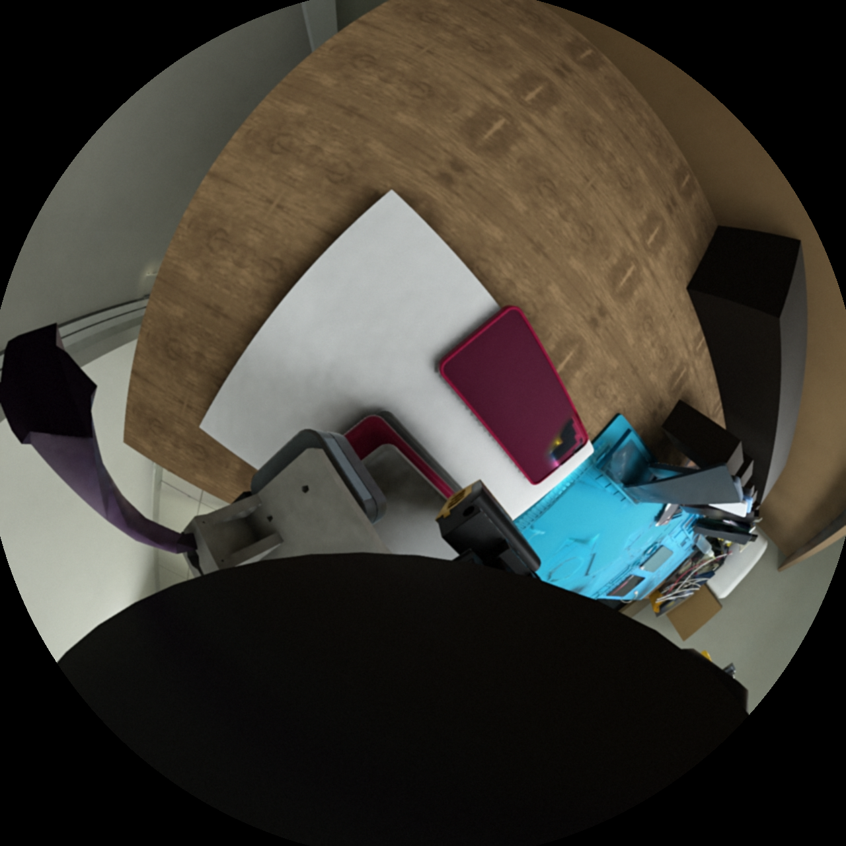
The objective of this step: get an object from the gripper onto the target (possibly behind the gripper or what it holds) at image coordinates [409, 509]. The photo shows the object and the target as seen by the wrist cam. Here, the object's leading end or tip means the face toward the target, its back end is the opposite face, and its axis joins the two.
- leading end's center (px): (413, 530)
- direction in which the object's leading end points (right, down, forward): [-0.26, -0.45, 0.85]
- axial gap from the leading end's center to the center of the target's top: 26.0 mm
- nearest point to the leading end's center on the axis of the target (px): (414, 534)
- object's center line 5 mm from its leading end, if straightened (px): (414, 535)
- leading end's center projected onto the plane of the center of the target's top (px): (408, 505)

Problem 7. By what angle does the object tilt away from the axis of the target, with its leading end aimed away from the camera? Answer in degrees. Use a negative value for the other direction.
+0.4

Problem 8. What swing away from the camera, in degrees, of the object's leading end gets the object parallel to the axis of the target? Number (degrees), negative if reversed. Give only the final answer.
-0.4

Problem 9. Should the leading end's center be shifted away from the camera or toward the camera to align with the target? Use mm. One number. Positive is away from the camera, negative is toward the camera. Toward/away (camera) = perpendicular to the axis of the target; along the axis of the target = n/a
+4.5

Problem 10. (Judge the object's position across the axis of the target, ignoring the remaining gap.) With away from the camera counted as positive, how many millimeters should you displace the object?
4.5 mm

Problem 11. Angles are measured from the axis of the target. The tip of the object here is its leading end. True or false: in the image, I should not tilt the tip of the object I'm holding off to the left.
True

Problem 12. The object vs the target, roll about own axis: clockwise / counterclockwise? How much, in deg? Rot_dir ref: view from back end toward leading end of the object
clockwise, 1.3 degrees
